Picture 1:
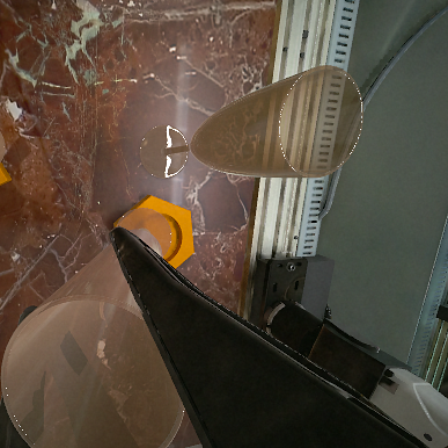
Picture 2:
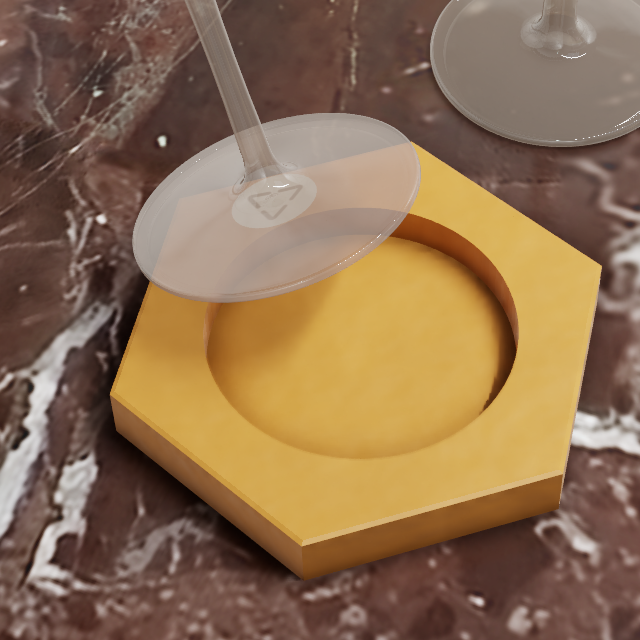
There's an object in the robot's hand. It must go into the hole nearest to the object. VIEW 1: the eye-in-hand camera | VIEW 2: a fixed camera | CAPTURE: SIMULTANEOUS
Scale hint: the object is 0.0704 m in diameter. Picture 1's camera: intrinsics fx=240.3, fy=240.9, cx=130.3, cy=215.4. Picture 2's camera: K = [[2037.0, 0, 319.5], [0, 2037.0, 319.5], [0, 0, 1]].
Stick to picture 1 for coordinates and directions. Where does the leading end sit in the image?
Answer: (142, 236)
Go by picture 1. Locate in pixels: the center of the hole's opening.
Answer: (156, 240)
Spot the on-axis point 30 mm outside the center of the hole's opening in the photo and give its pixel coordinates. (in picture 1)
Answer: (165, 246)
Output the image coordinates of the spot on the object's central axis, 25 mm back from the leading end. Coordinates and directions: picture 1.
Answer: (141, 239)
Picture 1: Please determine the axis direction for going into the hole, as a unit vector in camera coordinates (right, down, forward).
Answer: [-0.23, -0.19, 0.95]
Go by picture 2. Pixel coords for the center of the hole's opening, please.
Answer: (360, 327)
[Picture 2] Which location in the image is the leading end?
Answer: (276, 207)
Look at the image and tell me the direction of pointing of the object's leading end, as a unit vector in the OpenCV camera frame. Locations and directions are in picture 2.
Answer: [0.28, 0.76, 0.59]
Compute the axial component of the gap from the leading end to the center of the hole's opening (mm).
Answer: 20 mm
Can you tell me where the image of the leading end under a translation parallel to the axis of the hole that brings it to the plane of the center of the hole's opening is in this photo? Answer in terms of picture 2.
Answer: (279, 260)
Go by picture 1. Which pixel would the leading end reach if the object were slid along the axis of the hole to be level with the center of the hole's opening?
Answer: (138, 232)
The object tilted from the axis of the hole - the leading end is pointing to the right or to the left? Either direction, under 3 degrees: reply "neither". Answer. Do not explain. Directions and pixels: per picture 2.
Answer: right
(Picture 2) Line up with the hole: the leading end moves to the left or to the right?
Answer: right
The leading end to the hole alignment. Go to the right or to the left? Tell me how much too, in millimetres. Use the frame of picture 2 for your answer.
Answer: right, 19 mm
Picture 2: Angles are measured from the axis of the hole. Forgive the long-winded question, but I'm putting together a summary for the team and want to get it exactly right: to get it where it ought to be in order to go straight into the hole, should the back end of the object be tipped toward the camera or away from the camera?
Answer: Toward
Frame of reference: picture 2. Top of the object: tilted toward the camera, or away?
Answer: Away
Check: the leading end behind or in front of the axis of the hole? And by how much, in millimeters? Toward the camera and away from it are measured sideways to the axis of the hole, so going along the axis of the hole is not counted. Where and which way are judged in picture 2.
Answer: behind, 22 mm
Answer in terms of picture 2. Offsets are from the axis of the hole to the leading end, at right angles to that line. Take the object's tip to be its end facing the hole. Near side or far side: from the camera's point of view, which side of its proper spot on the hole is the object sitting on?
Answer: Far side
